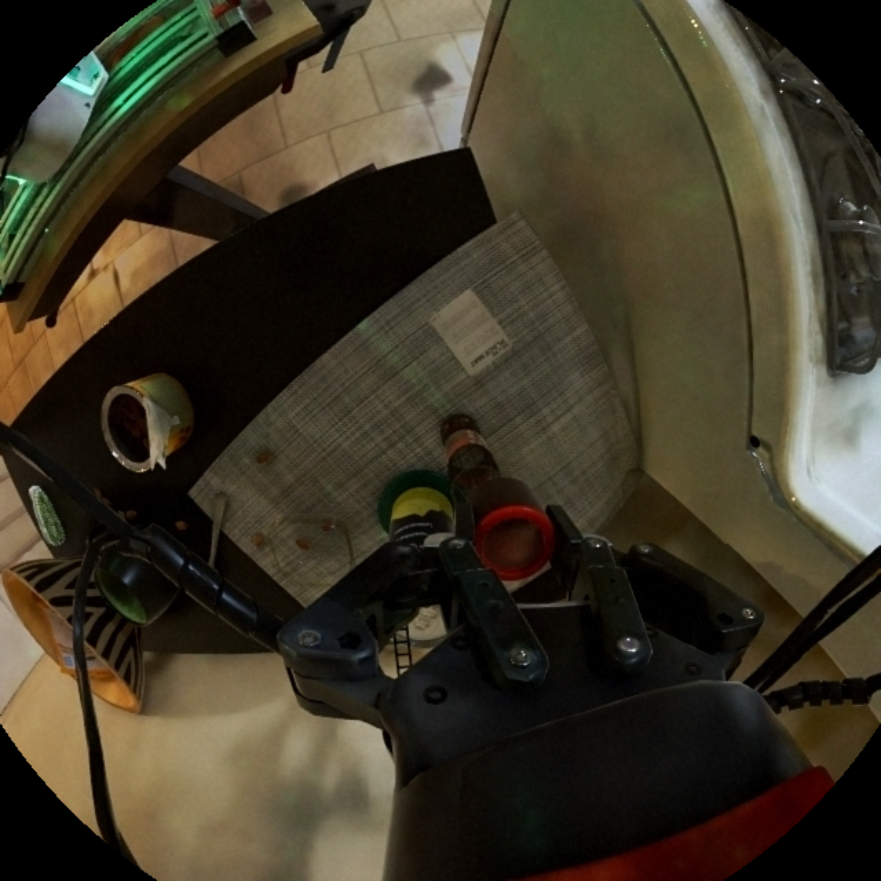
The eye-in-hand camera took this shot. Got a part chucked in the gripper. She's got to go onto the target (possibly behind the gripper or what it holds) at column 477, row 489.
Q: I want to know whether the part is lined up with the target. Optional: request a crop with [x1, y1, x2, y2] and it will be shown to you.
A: [390, 400, 590, 600]
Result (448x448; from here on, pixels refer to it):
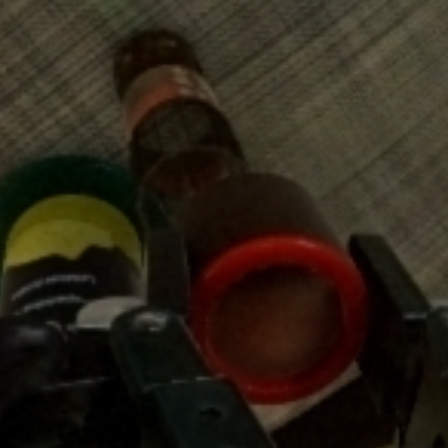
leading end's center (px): (250, 249)
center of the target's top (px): (196, 200)
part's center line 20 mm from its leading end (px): (261, 290)
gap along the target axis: 32 mm
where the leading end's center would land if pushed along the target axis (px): (227, 186)
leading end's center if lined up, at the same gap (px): (214, 265)
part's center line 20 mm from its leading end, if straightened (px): (267, 299)
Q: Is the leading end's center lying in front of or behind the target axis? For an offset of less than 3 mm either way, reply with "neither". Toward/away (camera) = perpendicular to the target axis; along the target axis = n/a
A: neither
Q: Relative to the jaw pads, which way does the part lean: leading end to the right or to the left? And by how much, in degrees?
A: 1° right
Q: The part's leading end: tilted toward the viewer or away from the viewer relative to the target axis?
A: away
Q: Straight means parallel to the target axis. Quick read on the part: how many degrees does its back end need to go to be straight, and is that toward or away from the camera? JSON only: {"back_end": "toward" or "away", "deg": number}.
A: {"back_end": "away", "deg": 8}
